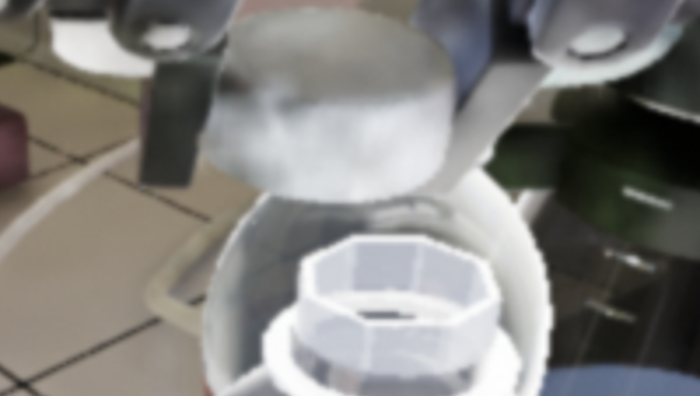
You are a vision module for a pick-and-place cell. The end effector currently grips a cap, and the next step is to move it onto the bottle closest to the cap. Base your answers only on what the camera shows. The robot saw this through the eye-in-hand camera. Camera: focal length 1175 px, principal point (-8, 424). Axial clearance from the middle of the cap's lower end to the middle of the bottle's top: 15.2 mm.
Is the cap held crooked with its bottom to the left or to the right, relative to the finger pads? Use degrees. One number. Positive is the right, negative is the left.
0
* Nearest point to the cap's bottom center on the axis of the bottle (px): (413, 164)

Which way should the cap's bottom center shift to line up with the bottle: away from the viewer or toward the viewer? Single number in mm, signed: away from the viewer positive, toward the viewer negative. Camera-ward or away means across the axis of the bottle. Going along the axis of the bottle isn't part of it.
-5.4
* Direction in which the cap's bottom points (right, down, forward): [0.01, 0.75, 0.67]

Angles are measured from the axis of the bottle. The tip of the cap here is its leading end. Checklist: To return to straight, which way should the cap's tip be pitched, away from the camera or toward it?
The tip should be pitched 4° toward the camera.

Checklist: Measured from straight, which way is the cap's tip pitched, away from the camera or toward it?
The tip is pitched 4° away from the camera.
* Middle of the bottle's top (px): (397, 277)
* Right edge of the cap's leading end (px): (442, 157)

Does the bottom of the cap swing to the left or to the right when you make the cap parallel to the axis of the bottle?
Right

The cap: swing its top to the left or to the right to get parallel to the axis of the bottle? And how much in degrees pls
Left, 5°
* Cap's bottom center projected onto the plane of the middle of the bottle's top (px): (306, 250)
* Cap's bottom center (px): (315, 141)
